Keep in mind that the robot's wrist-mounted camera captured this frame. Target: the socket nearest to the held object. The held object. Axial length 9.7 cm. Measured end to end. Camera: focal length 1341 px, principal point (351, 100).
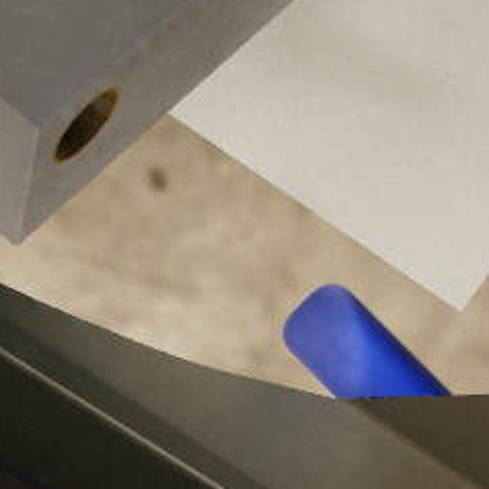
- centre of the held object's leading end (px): (301, 303)
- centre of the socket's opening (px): (86, 125)
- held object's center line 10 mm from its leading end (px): (362, 362)
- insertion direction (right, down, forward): [-0.77, -0.62, 0.15]
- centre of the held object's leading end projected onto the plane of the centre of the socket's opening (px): (82, 121)
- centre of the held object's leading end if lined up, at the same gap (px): (302, 304)

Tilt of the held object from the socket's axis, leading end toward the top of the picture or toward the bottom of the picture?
up

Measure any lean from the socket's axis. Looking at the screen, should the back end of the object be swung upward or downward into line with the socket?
upward

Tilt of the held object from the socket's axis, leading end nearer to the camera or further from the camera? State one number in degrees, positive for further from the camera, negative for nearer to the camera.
0

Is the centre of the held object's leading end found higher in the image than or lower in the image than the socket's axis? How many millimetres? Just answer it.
0.0 mm

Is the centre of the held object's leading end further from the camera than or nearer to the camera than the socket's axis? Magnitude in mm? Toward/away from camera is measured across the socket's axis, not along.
2.7 mm nearer
